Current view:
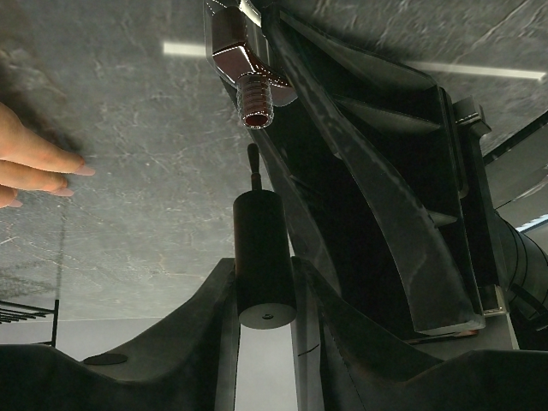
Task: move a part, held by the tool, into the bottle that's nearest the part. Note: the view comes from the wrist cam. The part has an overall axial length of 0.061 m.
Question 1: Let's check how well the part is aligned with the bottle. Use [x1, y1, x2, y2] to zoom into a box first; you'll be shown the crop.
[120, 60, 300, 240]
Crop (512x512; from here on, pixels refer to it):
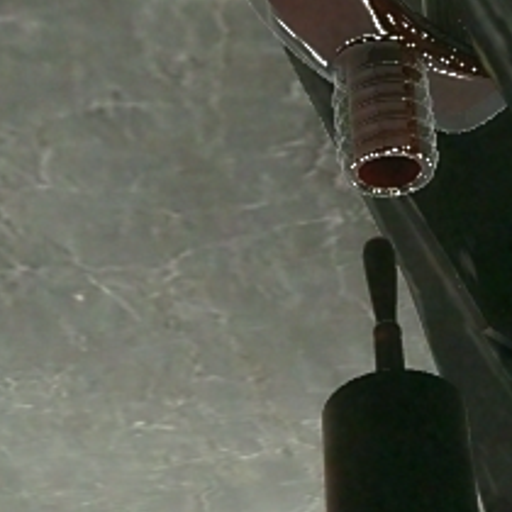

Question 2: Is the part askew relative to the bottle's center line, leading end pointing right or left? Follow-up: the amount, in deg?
Left, 0.9°

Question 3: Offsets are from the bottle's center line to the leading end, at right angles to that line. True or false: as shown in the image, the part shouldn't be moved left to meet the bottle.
True

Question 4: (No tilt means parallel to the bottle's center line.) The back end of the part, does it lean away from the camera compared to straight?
No
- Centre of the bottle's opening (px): (389, 172)
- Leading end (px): (378, 245)
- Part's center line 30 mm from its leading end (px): (395, 453)
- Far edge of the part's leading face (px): (379, 257)
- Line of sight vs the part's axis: 44.5°
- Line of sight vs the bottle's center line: 59.2°
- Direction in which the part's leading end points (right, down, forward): [-0.09, -0.78, 0.62]
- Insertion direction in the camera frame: [-0.07, -0.93, 0.36]
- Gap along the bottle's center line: 9.3 mm
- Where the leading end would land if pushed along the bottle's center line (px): (373, 174)
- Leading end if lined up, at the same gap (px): (394, 243)
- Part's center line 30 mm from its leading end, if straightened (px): (394, 494)
